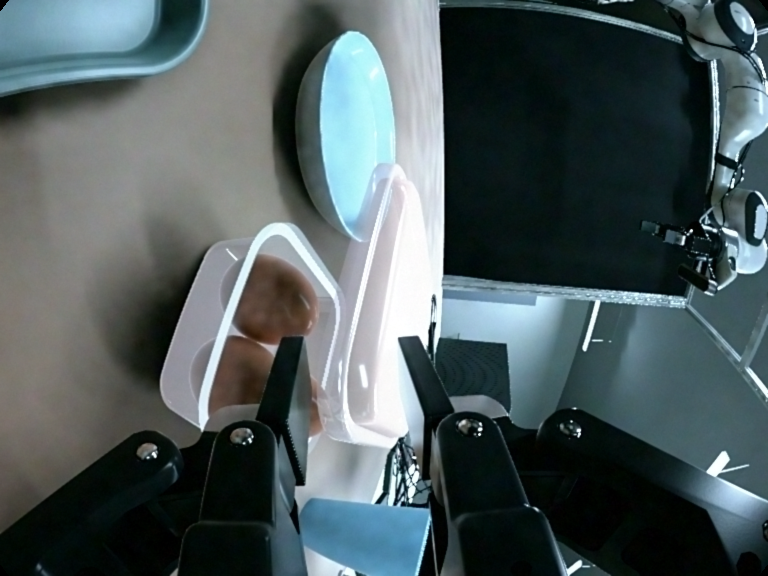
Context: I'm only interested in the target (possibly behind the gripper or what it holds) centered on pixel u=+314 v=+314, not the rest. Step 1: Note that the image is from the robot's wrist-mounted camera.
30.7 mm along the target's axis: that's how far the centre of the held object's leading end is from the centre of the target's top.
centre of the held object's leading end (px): (385, 321)
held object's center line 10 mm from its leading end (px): (409, 323)
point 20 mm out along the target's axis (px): (358, 319)
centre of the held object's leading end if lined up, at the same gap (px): (383, 322)
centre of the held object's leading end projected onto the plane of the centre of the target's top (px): (317, 313)
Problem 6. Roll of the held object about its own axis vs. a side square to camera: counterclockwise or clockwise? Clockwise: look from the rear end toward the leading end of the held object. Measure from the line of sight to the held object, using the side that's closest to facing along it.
clockwise
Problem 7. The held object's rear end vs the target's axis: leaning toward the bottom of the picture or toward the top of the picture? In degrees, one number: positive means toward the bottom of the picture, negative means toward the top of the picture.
-1
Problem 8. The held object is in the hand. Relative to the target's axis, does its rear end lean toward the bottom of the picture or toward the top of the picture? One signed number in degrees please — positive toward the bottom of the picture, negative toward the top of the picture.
-1
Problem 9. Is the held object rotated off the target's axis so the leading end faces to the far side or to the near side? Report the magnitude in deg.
0°
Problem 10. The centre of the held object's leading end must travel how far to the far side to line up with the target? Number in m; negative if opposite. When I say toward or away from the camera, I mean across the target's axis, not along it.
-0.0027
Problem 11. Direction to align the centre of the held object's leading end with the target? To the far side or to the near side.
near side
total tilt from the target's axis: 1°
